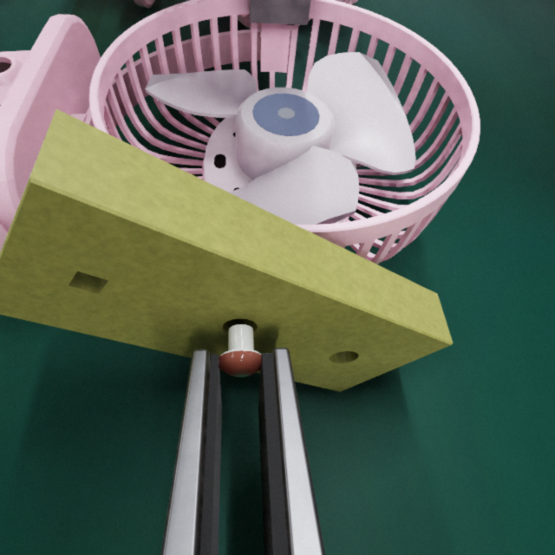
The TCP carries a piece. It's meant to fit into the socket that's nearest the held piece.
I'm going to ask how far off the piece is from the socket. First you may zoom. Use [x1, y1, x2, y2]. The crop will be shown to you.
[170, 280, 300, 410]
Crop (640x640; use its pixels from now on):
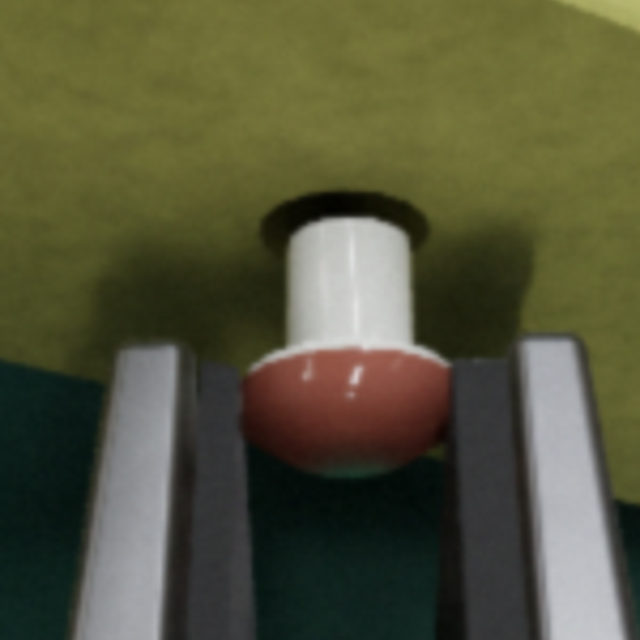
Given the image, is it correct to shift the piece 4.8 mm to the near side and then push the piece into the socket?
Not yet. That move goes the wrong way. Shift the piece 4.8 mm to the far side. Then guide it straight in.
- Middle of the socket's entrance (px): (344, 231)
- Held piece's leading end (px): (349, 245)
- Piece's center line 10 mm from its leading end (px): (350, 413)
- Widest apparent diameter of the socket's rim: 170 px
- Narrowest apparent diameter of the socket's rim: 78 px
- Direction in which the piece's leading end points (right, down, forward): [-0.06, -0.83, 0.56]
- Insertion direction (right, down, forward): [-0.06, -0.83, 0.56]
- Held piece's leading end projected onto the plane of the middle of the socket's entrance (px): (348, 191)
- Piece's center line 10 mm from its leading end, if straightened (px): (350, 414)
